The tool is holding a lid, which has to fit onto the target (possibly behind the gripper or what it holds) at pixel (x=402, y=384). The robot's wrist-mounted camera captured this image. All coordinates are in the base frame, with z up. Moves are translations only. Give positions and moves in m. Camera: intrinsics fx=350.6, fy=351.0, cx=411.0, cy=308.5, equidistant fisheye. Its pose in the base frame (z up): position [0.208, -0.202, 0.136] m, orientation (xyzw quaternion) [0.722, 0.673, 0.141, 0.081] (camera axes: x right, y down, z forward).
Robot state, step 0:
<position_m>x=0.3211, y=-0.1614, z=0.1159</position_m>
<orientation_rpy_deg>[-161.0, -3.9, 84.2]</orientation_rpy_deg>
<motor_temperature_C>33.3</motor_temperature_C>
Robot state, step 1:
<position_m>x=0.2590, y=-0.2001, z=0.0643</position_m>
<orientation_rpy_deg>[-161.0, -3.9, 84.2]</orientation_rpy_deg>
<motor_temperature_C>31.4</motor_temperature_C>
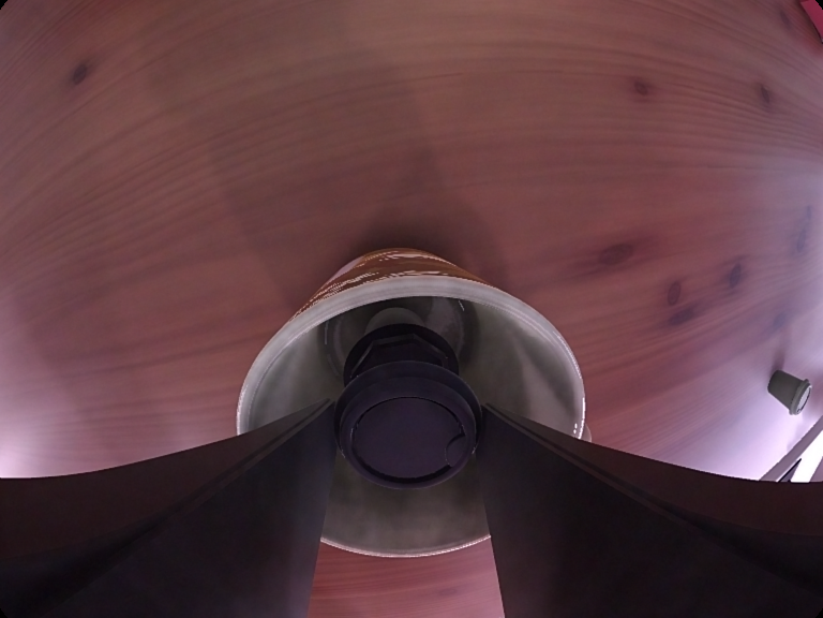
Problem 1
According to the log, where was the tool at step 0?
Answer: x=0.3211, y=-0.1614, z=0.1159
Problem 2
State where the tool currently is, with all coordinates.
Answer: x=0.2590, y=-0.2001, z=0.0643
